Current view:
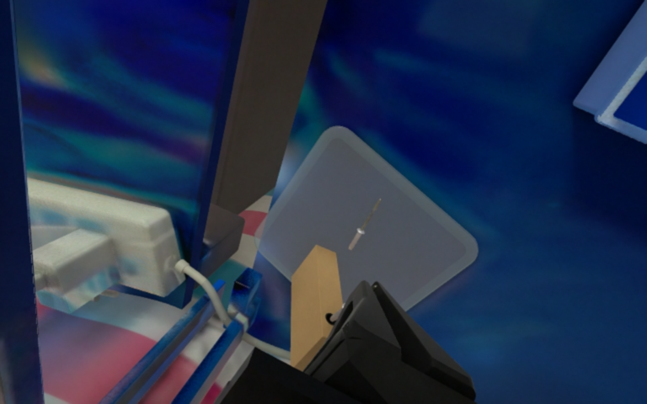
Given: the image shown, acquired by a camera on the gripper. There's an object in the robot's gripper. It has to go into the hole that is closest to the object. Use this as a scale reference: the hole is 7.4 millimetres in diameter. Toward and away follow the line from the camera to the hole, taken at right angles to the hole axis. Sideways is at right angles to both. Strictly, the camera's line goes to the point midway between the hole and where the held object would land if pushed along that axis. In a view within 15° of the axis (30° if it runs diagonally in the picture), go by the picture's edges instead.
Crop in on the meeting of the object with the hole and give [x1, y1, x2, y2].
[280, 240, 380, 340]
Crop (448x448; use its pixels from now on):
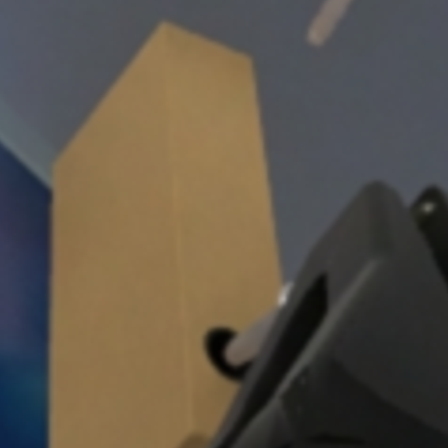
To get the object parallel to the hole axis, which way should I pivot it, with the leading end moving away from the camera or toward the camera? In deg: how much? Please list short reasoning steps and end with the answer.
If it were straight, the object would be seen about 50° from end-on
It's seen about 38° from end-on
Its tail end leans 50 - 38 = 12° toward the camera, so its leading end points away from the camera
So: 12° toward
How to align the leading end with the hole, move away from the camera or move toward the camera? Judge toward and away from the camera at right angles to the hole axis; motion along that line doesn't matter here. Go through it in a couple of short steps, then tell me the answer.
Leading end at (231, 357), hole at (231, 354)
Gap along the axis ≈ 2.3 mm
Pushed straight in, it lands at (222, 366)
Its miss has a component of 15.1 px toward the camera
Scale that way ≈ 4.91 px/mm
Offset = 15.1 / 4.91 = 3.1 mm
So: away
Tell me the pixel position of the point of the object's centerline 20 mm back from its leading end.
(310, 297)
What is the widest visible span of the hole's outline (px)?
54
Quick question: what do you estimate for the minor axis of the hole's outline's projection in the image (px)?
35
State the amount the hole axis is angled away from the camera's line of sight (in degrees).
50
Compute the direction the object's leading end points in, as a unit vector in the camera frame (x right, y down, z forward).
[-0.49, 0.59, 0.65]
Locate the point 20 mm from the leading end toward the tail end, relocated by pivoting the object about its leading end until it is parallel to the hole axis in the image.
(313, 267)
